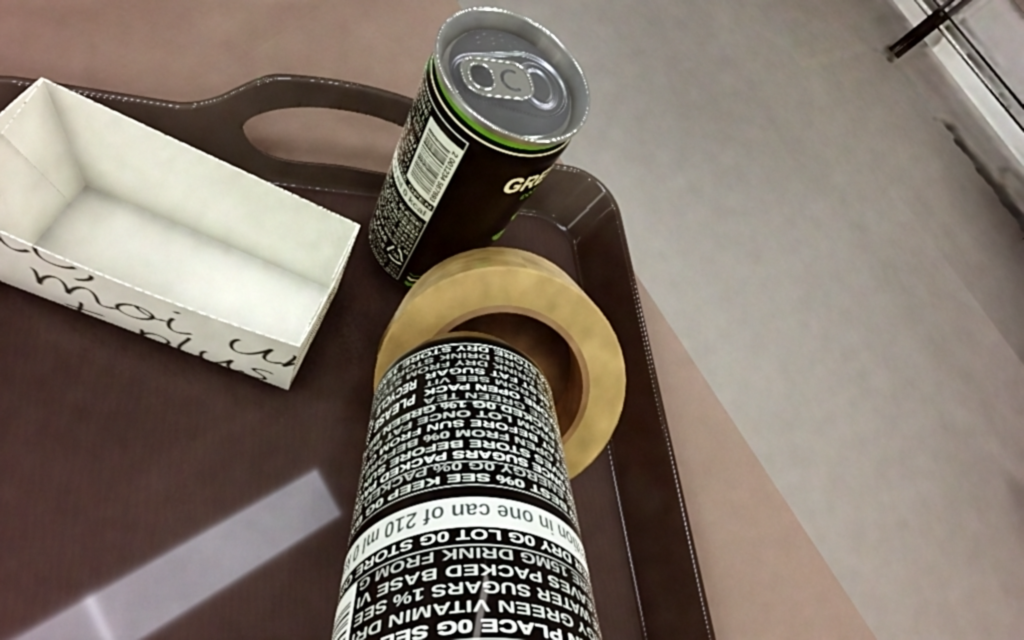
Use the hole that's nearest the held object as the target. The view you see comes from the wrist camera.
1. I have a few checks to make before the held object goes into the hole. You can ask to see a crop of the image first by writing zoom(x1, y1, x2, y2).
zoom(170, 100, 710, 640)
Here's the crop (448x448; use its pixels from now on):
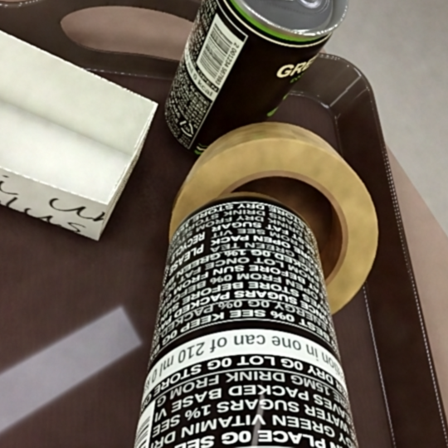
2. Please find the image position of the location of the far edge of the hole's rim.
[279, 302]
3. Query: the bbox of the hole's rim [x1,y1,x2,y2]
[207, 176, 342, 302]
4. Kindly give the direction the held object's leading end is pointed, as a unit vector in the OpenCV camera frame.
[-0.08, -0.57, 0.82]
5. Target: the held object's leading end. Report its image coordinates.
[243, 237]
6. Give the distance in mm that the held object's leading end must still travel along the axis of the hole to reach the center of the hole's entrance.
10.2 mm
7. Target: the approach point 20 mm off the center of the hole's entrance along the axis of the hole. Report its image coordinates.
[278, 263]
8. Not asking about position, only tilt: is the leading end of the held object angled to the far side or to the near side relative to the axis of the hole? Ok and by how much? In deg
19.4° to the near side
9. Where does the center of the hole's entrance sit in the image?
[275, 241]
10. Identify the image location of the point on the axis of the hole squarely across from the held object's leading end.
[277, 252]
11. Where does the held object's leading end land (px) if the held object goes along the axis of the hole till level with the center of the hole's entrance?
[243, 227]
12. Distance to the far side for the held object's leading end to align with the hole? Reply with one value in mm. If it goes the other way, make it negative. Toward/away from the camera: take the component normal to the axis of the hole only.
7.1
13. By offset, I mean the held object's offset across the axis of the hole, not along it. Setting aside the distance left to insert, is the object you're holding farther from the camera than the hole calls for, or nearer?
Nearer
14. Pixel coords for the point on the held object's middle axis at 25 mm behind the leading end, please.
[244, 287]
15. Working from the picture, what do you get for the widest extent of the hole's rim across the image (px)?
136
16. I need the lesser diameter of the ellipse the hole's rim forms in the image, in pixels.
126
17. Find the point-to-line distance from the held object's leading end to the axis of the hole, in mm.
14.0
